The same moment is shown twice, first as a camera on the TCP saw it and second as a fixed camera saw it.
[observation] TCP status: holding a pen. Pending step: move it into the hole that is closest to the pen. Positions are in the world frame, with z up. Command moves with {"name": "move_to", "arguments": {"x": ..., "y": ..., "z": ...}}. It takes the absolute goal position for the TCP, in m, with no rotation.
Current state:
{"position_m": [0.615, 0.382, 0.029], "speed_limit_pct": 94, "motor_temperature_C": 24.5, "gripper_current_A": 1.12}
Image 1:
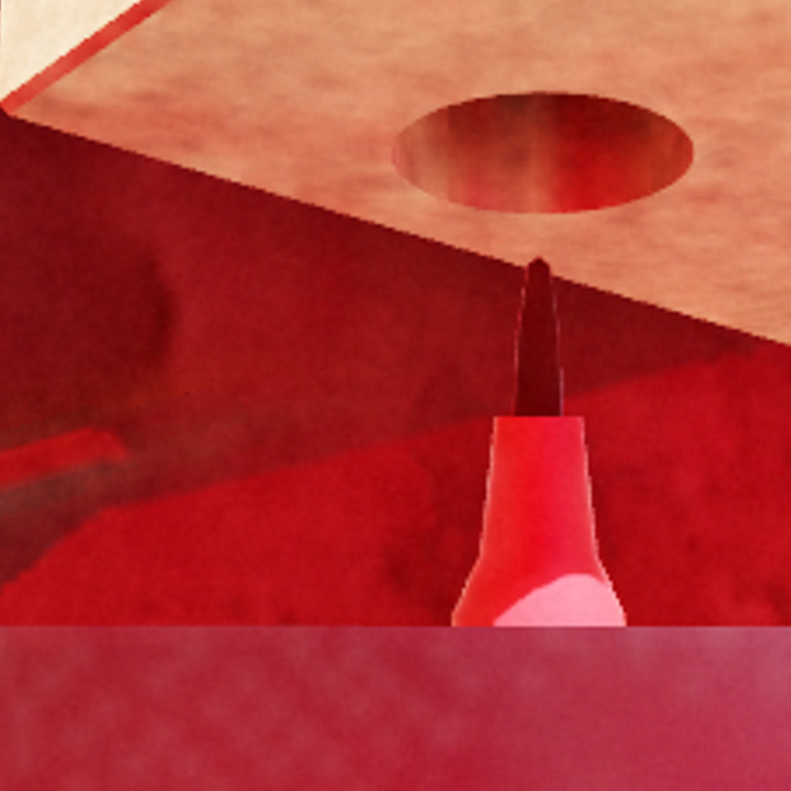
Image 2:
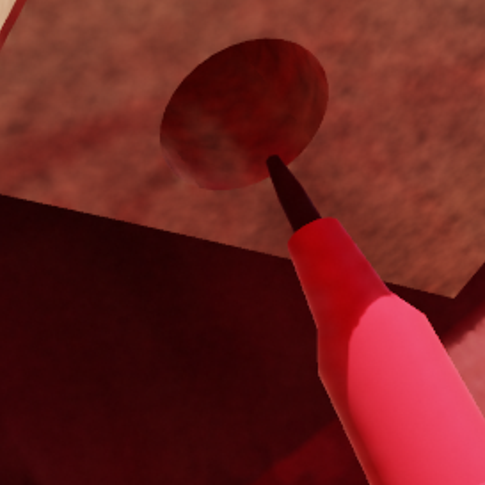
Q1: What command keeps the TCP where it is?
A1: {"name": "move_to", "arguments": {"x": 0.615, "y": 0.382, "z": 0.029}}
